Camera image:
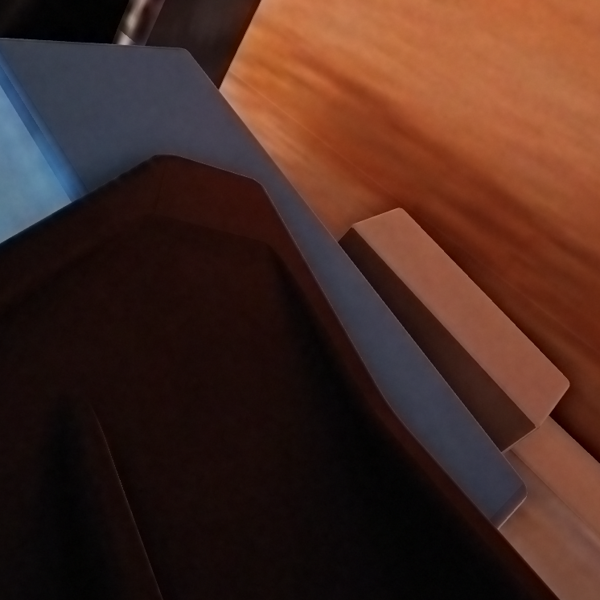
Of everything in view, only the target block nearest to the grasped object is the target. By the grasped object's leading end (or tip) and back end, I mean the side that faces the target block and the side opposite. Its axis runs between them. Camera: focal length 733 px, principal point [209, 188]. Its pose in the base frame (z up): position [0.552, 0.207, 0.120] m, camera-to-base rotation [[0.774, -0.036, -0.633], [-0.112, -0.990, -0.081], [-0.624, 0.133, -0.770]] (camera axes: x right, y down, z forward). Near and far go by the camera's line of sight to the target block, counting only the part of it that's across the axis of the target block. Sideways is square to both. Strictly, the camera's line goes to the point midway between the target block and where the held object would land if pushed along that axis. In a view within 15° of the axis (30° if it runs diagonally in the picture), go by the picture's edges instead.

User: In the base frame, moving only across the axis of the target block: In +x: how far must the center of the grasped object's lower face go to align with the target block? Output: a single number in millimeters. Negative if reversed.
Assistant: +6.7
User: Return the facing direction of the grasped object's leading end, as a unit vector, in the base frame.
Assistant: [0.07, -0.04, -1.00]
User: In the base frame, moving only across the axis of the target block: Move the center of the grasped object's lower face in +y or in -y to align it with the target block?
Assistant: -y
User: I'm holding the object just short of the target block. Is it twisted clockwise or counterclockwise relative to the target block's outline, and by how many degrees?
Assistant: Clockwise, 2 degrees.
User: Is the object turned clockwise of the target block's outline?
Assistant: Yes.
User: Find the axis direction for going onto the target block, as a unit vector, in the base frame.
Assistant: [0.00, 0.00, -1.00]
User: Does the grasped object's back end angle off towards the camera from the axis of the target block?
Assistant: no
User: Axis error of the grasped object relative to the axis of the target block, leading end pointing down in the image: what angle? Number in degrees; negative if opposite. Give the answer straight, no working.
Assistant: +4
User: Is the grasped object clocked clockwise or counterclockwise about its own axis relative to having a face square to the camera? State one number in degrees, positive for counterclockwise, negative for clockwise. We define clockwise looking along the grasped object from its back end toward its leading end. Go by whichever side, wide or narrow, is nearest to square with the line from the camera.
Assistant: +21
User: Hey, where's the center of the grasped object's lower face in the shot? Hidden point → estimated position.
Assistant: [264, 307]
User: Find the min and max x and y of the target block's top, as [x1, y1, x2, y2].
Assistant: [223, 220, 545, 553]
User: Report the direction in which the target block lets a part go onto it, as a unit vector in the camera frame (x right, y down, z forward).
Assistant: [0.62, -0.13, 0.77]
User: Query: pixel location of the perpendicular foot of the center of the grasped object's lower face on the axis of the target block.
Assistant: [324, 417]
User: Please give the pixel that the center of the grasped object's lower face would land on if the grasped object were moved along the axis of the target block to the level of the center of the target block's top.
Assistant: [303, 289]
